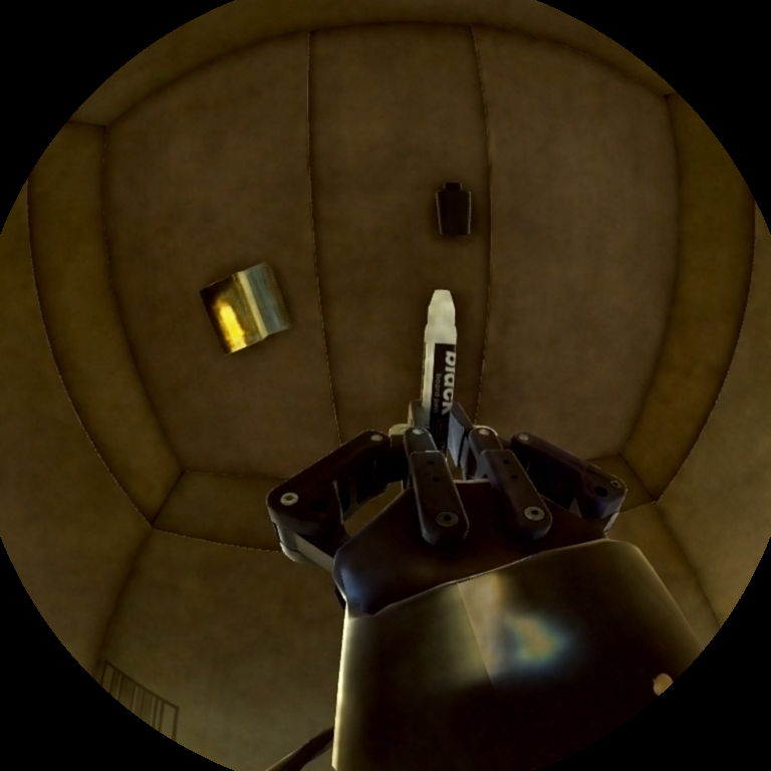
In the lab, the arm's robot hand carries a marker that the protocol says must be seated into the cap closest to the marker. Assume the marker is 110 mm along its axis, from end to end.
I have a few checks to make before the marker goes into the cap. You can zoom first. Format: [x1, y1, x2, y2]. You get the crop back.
[340, 210, 520, 390]
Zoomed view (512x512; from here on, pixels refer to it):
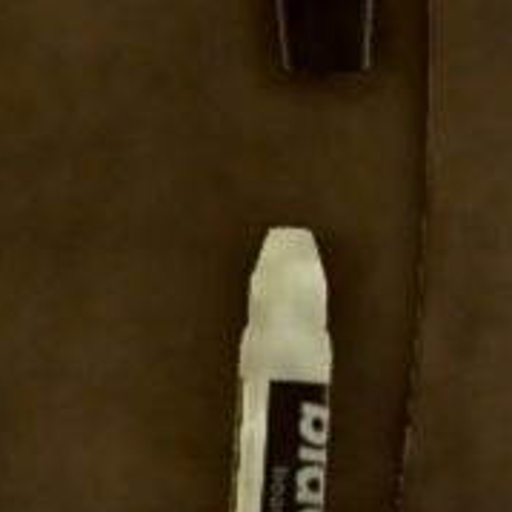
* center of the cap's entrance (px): x=326, y=67
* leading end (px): x=290, y=232
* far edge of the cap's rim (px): x=325, y=68
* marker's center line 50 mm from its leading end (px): x=277, y=492
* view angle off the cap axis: 88.3 degrees
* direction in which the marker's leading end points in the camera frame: [0.04, -0.99, -0.15]
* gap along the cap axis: 31.8 mm
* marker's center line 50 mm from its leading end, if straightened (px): x=286, y=467
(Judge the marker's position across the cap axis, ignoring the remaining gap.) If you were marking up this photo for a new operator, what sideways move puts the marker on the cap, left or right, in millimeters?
Right, 7.1 mm
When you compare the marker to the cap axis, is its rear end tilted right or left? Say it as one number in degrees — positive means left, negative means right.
+1.4
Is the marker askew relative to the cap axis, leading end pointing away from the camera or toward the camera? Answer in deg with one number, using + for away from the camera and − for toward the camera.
+20.7
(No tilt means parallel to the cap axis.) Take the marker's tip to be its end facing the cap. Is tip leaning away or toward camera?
away
